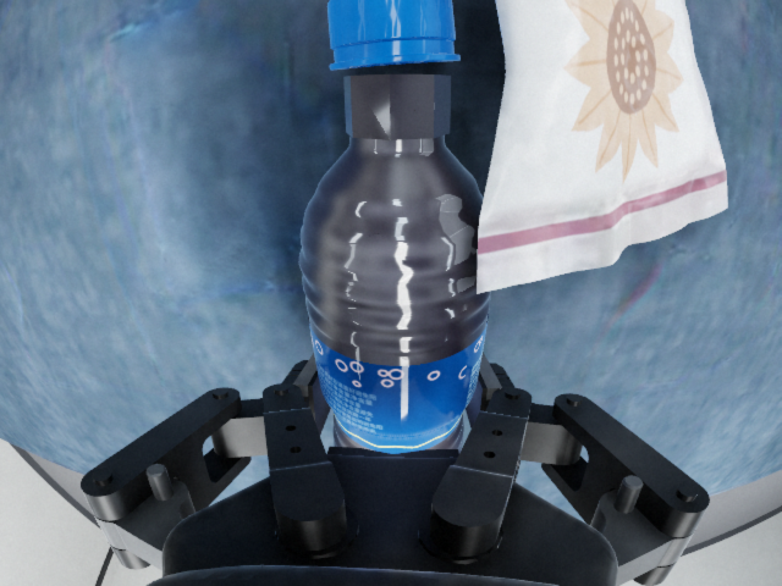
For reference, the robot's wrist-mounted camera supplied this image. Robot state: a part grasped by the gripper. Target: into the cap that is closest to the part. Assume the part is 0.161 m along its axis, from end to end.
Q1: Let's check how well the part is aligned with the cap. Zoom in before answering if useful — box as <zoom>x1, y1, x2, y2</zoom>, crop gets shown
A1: <zoom>160, 0, 580, 420</zoom>
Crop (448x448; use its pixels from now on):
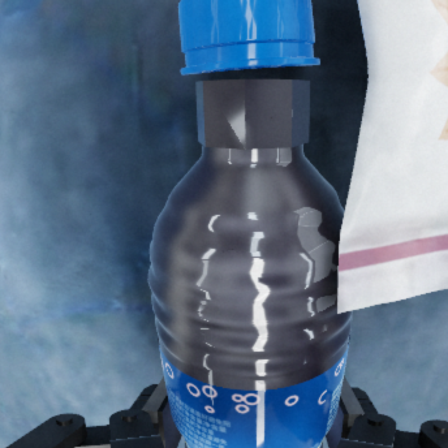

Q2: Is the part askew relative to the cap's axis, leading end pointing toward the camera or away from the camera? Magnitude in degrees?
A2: Away, 1 degree

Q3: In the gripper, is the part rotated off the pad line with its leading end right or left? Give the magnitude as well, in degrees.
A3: 0 degrees

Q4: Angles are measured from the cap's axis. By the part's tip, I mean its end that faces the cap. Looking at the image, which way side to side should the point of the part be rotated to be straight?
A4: Left

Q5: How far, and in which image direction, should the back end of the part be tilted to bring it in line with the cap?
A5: 4° to the right
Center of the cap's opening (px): (250,67)
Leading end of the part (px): (252,79)
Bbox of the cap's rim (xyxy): [197, 64, 303, 72]
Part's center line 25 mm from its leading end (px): (253,181)
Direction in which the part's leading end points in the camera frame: [-0.01, -0.85, -0.53]
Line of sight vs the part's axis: 89 degrees
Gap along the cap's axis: 0.0029 m
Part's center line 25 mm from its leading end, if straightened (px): (260,180)
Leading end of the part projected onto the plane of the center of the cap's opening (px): (251,67)
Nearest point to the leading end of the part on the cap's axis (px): (251,79)
